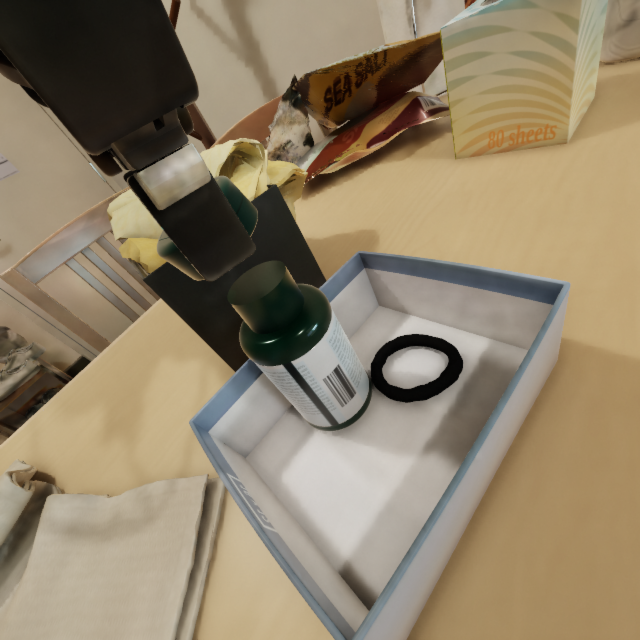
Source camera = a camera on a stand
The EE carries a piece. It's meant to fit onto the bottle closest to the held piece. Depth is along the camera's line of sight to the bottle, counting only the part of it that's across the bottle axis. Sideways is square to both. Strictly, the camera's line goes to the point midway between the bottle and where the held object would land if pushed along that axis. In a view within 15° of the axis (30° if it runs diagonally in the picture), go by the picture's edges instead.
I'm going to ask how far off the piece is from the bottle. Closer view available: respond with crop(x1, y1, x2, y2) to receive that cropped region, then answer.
crop(170, 170, 340, 340)
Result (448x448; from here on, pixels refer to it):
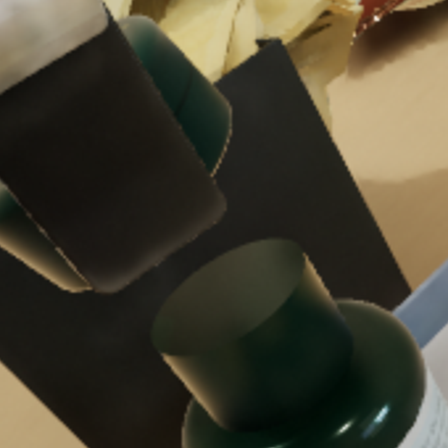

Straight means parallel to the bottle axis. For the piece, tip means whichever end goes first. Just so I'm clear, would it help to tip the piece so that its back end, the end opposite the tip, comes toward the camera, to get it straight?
No

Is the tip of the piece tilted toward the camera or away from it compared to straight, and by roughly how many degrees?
Away from the camera, 2°

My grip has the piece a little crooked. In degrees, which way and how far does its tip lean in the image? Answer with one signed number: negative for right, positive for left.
-14°

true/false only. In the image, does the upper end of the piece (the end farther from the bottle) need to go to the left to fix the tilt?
false
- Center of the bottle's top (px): [227, 294]
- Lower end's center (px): [143, 192]
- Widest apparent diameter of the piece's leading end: 249 px
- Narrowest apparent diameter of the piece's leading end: 87 px
